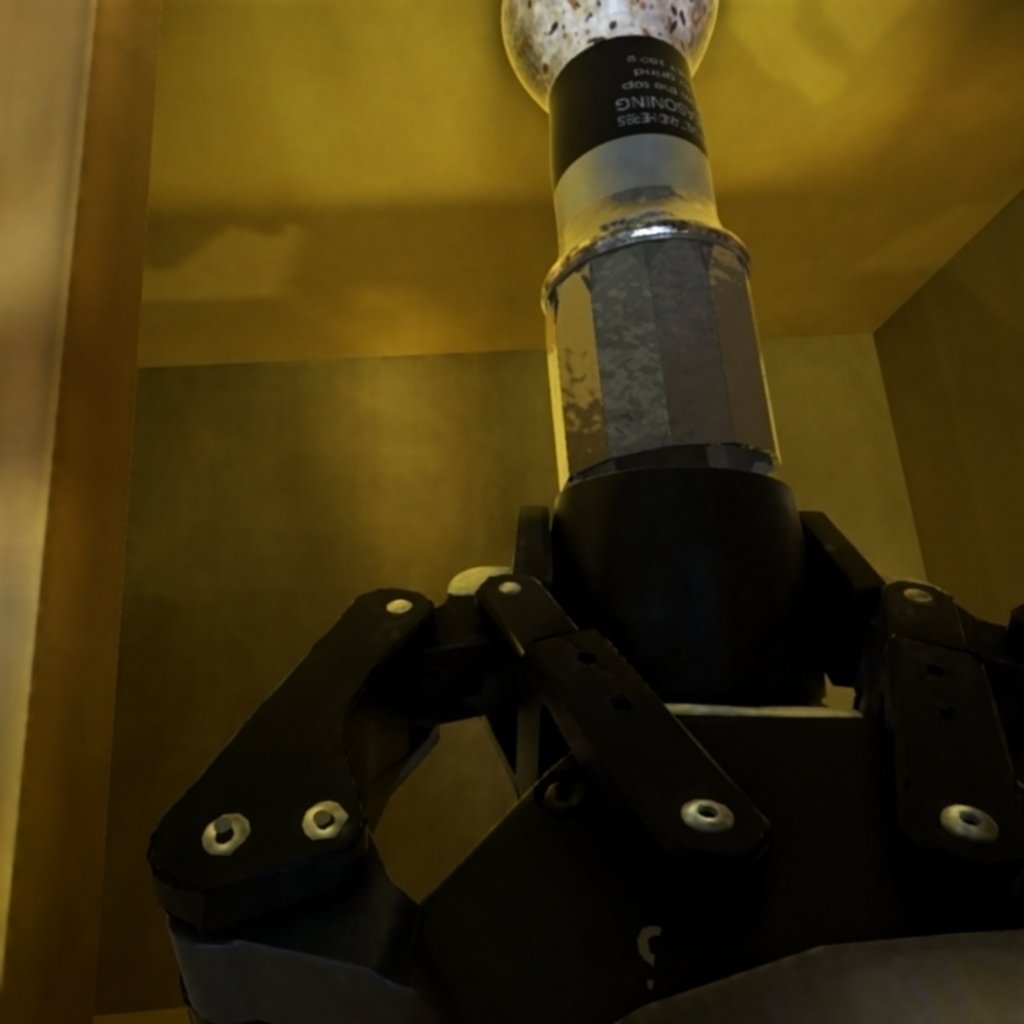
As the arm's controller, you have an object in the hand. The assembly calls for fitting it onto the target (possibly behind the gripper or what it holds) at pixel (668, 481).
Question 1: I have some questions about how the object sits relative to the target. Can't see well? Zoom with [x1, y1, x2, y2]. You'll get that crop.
[480, 310, 910, 740]
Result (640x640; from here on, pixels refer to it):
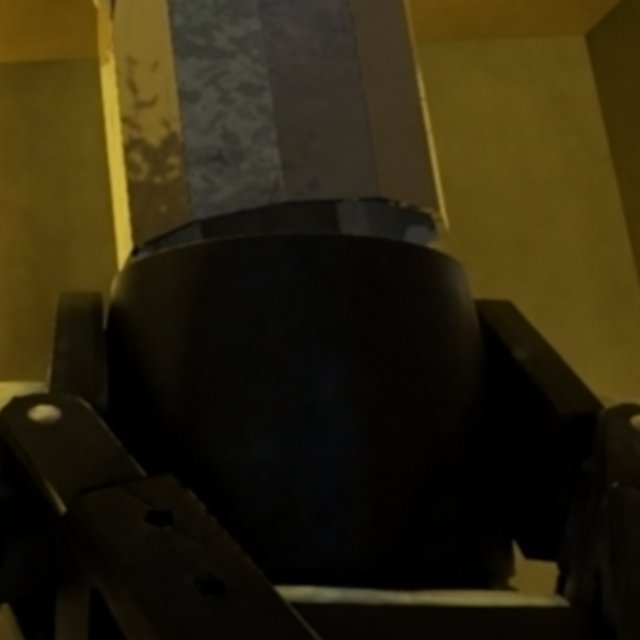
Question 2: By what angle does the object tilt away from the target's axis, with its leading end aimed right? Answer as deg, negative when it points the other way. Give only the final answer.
6
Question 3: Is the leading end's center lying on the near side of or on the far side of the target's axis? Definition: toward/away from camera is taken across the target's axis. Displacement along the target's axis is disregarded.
near side
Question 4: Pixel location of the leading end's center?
[283, 280]
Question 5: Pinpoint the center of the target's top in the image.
[280, 254]
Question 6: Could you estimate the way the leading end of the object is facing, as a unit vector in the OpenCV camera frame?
[0.02, -0.97, 0.23]
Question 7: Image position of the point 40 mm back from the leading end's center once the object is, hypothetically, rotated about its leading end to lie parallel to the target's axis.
[320, 555]
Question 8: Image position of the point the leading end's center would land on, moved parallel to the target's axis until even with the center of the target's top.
[278, 243]
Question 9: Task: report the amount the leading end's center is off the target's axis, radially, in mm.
6 mm
